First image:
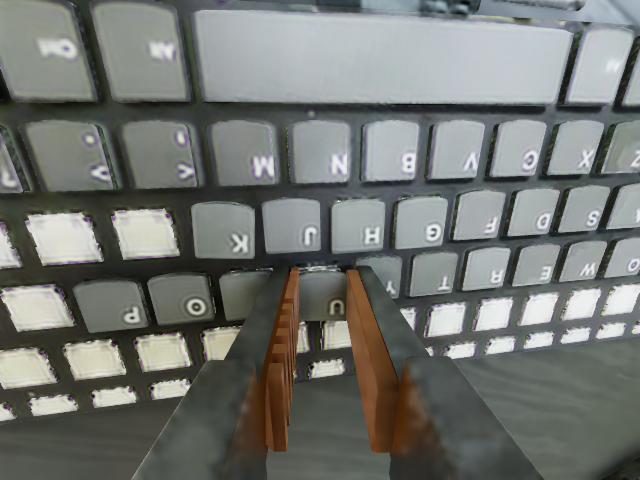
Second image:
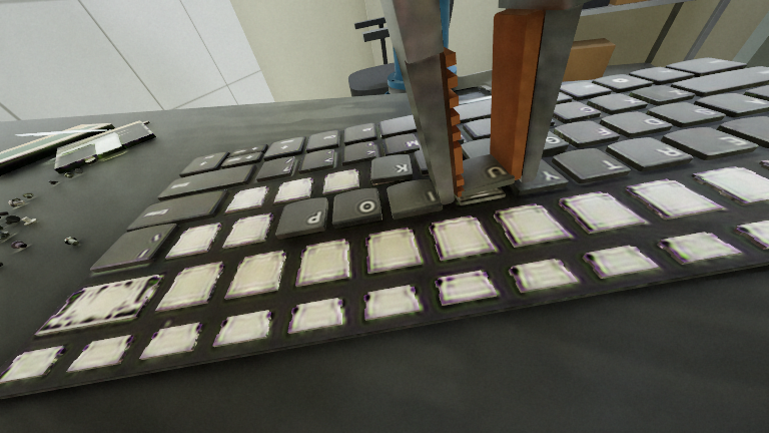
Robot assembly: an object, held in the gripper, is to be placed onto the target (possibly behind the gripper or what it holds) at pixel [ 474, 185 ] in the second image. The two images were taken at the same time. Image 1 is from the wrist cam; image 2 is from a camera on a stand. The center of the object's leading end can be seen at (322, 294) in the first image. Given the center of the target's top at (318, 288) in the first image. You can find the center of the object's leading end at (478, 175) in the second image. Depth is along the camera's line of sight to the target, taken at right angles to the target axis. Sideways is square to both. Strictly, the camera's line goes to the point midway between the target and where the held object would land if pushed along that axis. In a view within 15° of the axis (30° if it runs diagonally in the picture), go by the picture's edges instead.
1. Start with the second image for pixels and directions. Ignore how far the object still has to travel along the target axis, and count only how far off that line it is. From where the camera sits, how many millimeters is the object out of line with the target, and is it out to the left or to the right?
0.6 mm, to the right

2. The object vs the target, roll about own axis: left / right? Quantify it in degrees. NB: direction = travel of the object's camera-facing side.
2° left

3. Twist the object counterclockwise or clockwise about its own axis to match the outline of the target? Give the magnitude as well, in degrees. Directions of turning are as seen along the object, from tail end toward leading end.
2° counterclockwise

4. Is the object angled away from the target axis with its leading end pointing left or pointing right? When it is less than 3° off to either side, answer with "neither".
right

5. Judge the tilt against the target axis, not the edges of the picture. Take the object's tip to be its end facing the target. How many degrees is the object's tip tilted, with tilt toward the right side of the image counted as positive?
7°

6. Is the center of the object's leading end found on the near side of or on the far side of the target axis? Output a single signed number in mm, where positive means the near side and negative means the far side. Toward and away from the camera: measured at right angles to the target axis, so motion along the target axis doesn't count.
-0.2

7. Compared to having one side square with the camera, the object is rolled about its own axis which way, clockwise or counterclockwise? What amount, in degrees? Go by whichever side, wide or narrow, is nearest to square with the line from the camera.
19° counterclockwise
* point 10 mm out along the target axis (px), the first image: (323, 306)
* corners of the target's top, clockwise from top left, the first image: (294, 270), (341, 266), (340, 304), (297, 309)
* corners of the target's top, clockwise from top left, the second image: (447, 178), (486, 170), (506, 194), (460, 202)
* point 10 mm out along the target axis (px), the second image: (478, 158)
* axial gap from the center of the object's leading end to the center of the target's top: 3.7 mm
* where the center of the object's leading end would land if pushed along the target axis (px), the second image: (476, 185)
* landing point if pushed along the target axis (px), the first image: (320, 288)

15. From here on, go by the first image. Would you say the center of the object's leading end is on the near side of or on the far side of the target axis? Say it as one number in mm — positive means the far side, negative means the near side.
0.2
